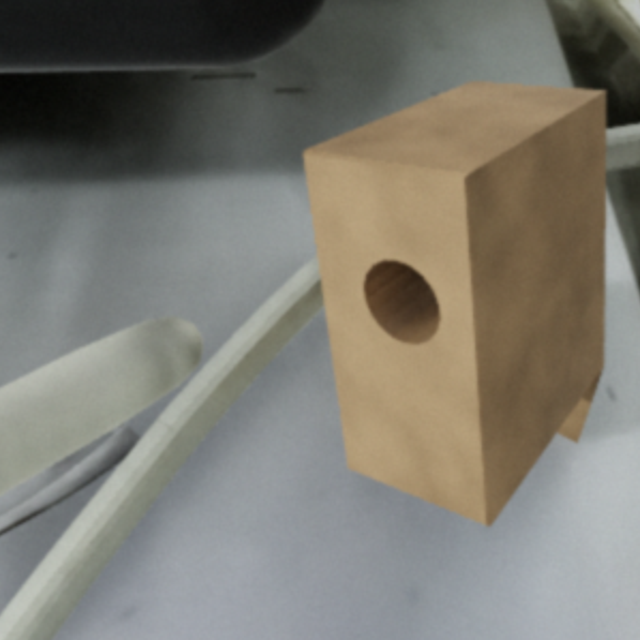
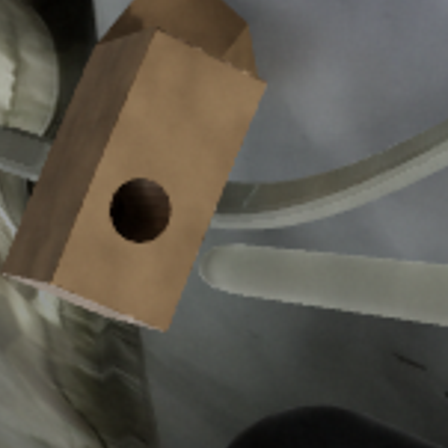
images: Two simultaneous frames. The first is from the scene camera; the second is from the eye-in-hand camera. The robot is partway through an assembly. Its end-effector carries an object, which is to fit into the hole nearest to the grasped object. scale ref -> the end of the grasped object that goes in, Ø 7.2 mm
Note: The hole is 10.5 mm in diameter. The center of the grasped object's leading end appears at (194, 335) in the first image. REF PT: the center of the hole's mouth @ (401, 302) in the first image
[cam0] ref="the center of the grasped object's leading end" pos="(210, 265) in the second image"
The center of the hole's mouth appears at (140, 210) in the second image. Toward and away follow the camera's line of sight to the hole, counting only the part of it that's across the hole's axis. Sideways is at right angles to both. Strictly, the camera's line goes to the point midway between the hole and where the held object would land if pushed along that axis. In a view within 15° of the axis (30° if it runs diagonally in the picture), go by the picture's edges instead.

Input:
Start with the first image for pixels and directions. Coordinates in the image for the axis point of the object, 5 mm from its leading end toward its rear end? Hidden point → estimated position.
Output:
(142, 363)
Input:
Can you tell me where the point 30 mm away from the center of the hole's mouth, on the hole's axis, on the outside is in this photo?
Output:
(178, 473)
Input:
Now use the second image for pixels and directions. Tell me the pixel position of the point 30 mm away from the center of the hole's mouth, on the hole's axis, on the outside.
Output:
(203, 212)
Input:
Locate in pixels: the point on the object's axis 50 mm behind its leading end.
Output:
(405, 290)
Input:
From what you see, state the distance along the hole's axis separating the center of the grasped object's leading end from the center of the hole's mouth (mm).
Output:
21.2 mm
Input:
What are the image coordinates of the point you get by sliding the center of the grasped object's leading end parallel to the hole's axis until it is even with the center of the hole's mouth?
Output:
(165, 260)
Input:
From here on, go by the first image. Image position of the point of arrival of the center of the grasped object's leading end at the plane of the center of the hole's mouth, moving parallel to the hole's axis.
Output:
(345, 245)
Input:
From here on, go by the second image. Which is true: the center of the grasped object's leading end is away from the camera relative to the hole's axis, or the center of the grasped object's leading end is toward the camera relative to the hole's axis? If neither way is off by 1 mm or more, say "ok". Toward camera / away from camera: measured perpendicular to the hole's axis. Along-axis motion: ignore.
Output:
Away
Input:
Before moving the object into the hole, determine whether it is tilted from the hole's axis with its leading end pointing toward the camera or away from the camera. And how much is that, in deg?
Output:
Toward, 9°
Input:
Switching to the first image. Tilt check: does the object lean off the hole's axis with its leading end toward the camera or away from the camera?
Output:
Toward
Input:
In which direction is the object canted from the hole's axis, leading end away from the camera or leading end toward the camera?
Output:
Toward
